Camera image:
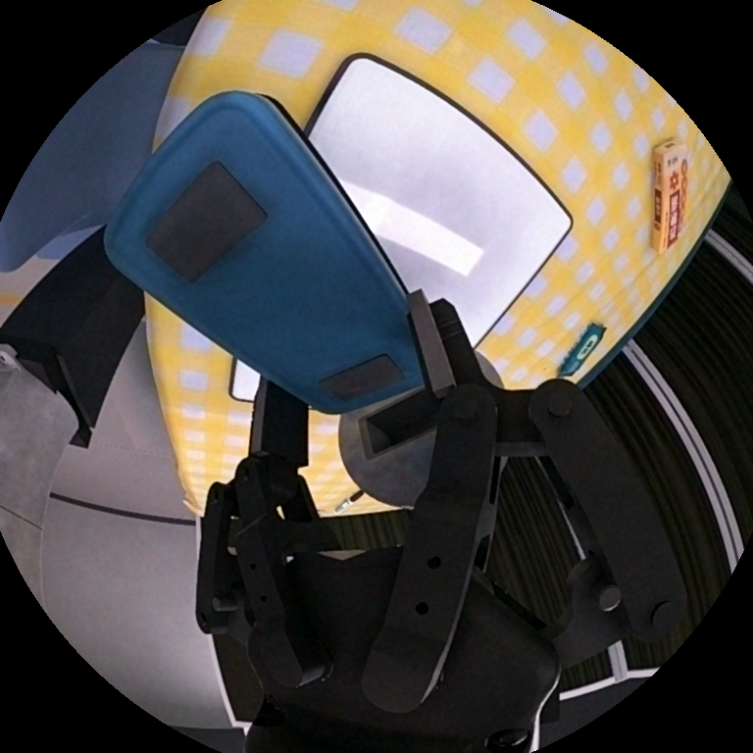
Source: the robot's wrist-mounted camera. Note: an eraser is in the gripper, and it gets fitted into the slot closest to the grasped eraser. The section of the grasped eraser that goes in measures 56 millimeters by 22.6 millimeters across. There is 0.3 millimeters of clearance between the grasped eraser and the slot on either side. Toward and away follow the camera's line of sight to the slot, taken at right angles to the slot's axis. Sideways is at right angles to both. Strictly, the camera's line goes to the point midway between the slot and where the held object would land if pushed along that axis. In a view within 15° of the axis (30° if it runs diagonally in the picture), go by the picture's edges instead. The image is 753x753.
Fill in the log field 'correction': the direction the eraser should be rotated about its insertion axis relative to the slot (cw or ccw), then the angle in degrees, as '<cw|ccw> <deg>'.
ccw 8
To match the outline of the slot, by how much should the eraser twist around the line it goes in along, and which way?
Anticlockwise, 8°.
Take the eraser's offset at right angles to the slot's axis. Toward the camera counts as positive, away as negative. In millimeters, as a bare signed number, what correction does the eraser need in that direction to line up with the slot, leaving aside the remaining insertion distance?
3.5
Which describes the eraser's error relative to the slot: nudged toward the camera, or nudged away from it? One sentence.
It's nudged away from the camera.
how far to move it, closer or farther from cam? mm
closer, 3.5 mm
